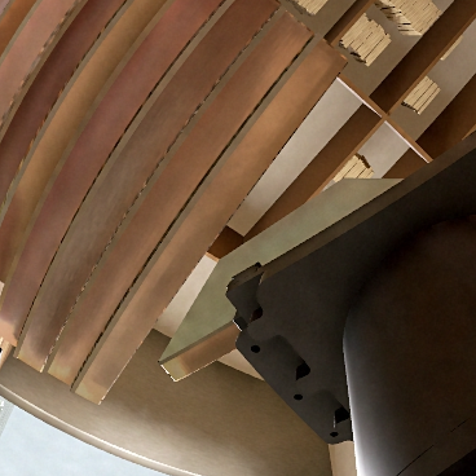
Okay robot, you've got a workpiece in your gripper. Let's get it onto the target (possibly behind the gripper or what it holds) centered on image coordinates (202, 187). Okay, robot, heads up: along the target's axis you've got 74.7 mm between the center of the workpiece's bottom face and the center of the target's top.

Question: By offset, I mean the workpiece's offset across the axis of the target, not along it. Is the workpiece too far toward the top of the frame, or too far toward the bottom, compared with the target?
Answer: Too far toward the top
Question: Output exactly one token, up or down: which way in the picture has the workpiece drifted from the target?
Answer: up
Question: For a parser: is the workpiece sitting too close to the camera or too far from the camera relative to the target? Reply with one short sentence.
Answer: It is too far from the camera.
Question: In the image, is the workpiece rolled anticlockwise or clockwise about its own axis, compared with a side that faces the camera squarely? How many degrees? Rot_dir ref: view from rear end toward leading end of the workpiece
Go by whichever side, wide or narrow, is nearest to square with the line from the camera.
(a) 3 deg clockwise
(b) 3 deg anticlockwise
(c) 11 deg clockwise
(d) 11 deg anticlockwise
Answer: b
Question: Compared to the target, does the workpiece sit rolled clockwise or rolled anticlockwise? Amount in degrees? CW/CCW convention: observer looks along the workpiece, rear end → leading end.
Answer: clockwise, 1 deg
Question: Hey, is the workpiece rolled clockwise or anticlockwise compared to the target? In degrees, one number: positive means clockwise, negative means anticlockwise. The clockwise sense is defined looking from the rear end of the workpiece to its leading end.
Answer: 1
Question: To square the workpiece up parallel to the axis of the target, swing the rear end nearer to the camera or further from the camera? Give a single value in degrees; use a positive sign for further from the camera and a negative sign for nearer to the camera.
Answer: 12
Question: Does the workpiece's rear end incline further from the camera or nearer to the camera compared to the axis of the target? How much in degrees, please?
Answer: nearer, 12 deg
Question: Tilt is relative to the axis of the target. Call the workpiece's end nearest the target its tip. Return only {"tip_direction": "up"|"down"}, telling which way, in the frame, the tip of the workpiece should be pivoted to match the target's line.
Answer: {"tip_direction": "down"}
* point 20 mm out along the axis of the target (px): x=228, y=205
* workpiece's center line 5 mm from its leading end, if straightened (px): x=290, y=240
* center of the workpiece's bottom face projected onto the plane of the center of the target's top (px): x=201, y=180
